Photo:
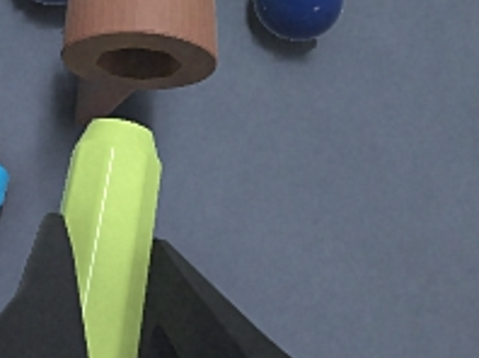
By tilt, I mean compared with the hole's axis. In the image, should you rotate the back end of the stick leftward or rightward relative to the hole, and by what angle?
Rightward, 7°

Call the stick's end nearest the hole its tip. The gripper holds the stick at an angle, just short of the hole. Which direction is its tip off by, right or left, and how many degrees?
Right, 7 degrees

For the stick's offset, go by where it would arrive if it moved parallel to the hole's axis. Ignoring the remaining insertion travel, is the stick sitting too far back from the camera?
No.

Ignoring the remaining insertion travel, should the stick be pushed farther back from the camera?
Yes.

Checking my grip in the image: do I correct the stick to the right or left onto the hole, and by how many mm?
Right, 3.1 mm

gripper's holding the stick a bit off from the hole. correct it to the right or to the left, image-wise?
to the right

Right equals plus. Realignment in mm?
3.1 mm
